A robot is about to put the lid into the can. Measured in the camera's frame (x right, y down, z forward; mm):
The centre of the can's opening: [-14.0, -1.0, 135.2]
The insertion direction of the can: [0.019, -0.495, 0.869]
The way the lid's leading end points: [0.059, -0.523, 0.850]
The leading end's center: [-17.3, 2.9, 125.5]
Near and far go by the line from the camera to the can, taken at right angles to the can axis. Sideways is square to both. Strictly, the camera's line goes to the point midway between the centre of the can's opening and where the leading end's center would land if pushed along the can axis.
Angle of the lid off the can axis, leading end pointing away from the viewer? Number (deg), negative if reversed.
-2
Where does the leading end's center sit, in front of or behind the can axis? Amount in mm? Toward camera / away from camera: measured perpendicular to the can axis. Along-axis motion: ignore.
in front, 0.5 mm
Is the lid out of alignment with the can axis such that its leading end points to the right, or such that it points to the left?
right
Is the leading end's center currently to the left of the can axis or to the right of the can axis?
left
